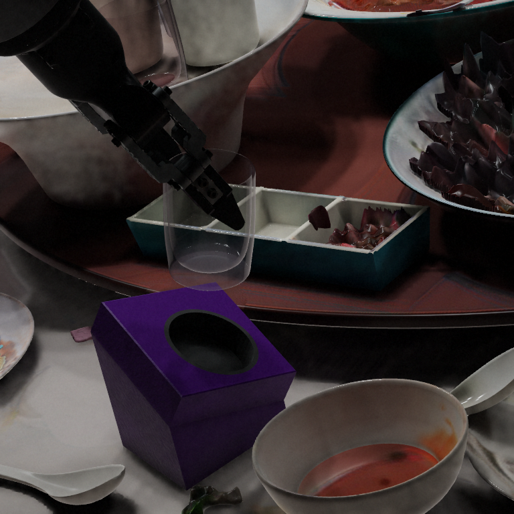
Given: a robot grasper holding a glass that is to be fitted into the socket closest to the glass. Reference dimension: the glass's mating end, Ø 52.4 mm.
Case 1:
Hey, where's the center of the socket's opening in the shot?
[211, 341]

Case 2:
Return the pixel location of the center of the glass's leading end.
[209, 270]

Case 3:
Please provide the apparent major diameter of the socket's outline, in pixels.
90 px

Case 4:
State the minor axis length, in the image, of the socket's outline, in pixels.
52 px

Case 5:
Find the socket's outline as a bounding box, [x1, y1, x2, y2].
[168, 312, 253, 371]

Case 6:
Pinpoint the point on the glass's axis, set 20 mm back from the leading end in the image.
[209, 241]

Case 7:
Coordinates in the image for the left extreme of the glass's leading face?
[170, 266]

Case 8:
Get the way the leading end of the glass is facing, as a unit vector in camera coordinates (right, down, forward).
[-0.01, 0.86, 0.50]

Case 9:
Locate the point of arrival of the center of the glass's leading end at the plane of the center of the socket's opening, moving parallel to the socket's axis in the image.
[190, 319]

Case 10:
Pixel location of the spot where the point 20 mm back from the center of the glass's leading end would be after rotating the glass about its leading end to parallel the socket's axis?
[220, 244]

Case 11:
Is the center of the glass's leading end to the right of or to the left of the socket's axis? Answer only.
Left

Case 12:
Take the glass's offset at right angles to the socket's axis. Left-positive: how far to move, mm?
-17.3 mm

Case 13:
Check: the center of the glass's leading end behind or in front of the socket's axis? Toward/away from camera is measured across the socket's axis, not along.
Behind

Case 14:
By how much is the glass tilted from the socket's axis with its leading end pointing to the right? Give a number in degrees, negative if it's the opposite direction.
19.2

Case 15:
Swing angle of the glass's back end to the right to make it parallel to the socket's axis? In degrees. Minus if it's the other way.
19.2
